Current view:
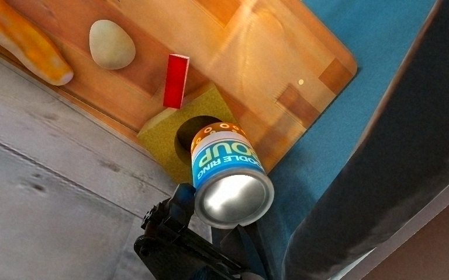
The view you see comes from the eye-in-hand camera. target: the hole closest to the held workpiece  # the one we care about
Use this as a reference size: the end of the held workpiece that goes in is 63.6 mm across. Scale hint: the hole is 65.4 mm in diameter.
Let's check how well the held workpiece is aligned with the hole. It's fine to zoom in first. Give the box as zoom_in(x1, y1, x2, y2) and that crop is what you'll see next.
zoom_in(170, 90, 340, 260)
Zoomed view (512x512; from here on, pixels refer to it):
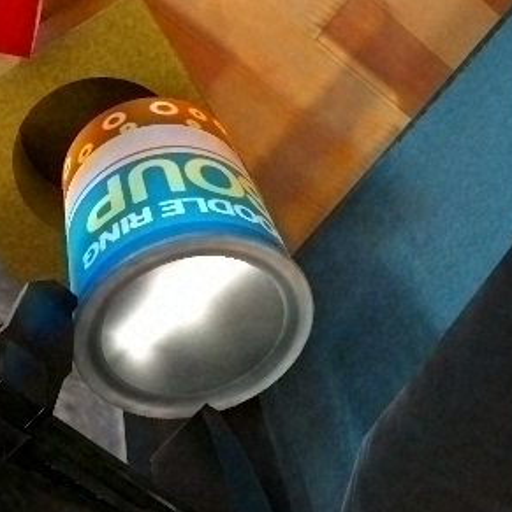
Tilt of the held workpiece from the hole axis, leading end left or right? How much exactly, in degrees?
left, 1°
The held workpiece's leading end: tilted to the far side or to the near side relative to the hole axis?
near side
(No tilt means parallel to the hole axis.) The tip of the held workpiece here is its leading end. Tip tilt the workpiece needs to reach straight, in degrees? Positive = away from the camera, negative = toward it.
+9°
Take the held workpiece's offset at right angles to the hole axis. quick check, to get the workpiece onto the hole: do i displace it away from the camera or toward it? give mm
toward the camera, 5.7 mm
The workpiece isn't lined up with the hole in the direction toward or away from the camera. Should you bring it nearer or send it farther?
Nearer
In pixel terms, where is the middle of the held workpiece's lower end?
(150, 175)
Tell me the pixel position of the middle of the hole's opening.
(102, 162)
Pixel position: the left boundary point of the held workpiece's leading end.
(64, 193)
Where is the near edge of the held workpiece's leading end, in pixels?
(137, 98)
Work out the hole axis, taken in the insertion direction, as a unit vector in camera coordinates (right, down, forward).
[-0.13, -0.36, 0.92]
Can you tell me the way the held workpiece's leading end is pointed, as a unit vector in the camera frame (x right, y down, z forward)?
[-0.16, -0.49, 0.85]
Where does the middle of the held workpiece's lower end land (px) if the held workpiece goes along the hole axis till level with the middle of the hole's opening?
(148, 167)
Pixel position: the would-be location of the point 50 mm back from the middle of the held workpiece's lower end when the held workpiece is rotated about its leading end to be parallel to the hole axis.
(168, 241)
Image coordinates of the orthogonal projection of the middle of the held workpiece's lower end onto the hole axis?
(103, 170)
